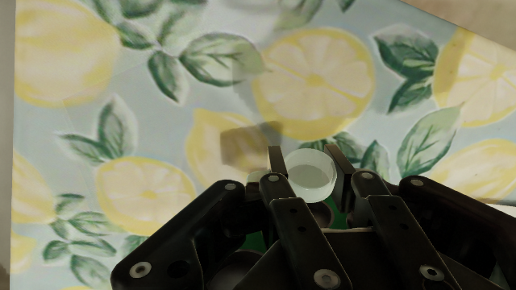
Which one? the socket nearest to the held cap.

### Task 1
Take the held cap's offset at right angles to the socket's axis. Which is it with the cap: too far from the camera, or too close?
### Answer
Too close to the camera, 3 mm.
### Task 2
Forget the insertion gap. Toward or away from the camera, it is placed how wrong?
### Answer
Too much toward the camera
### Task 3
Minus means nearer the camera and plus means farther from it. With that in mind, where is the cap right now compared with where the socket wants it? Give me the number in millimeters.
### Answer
-3 mm
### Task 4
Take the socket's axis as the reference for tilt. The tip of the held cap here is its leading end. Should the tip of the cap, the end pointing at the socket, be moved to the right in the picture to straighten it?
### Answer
Yes
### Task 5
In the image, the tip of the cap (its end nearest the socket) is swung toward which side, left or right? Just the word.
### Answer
left
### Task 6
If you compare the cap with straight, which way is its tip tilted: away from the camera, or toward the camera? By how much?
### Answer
Away from the camera, 18 degrees
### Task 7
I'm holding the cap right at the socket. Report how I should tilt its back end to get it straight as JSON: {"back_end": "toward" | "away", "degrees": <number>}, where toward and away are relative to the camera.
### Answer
{"back_end": "away", "degrees": 18}
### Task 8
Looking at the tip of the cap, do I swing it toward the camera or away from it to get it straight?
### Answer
Toward
